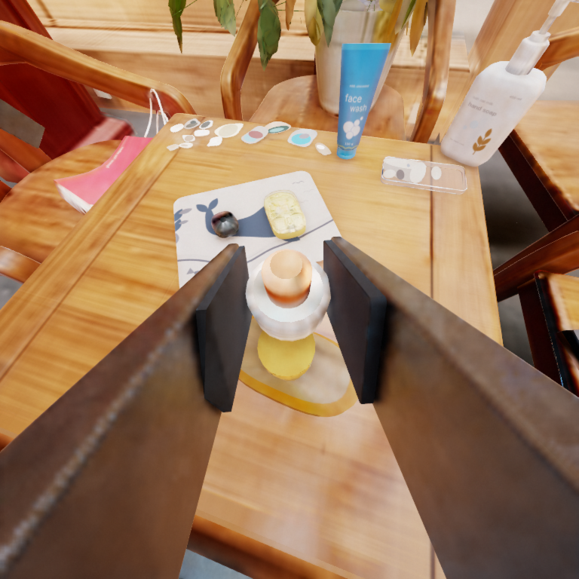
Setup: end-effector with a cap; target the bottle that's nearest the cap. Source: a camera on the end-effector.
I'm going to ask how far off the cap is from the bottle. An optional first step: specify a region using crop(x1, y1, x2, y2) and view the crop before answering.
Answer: crop(170, 220, 400, 450)
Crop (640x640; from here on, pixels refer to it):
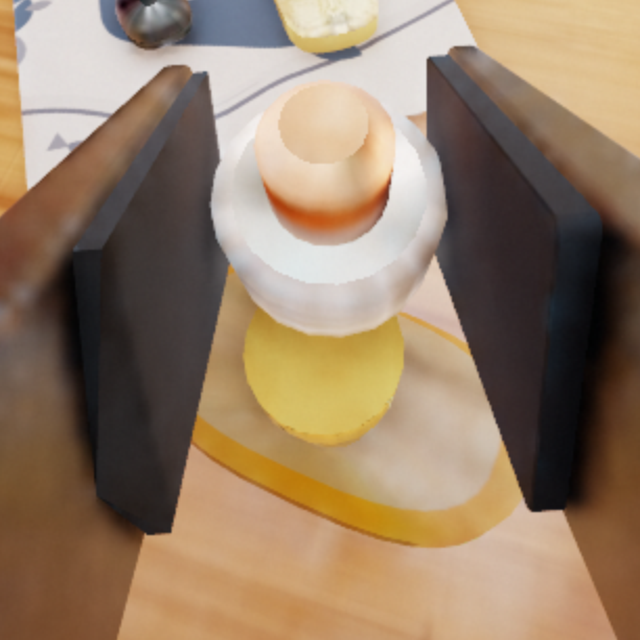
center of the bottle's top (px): (323, 349)
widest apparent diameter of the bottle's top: 165 px
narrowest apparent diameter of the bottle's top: 159 px
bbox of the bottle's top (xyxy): [243, 271, 404, 435]

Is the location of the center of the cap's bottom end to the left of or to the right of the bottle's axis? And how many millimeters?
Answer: right, 3.8 mm

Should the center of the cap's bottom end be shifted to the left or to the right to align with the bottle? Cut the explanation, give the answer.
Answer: left

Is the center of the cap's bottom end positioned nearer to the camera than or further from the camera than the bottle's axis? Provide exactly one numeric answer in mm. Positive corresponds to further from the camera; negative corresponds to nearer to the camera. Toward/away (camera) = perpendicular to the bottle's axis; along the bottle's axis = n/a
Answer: +15.3

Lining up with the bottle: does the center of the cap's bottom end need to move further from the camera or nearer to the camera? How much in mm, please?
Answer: nearer, 15.3 mm
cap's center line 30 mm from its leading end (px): (325, 150)

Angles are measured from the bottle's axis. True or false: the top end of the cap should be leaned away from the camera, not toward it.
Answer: True

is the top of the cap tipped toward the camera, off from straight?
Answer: yes
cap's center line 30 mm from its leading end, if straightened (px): (322, 133)
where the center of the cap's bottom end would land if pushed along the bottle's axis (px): (334, 253)
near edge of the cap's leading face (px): (347, 336)
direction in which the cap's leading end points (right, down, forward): [0.02, 0.38, 0.92]
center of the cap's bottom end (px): (332, 236)
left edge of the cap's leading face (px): (233, 250)
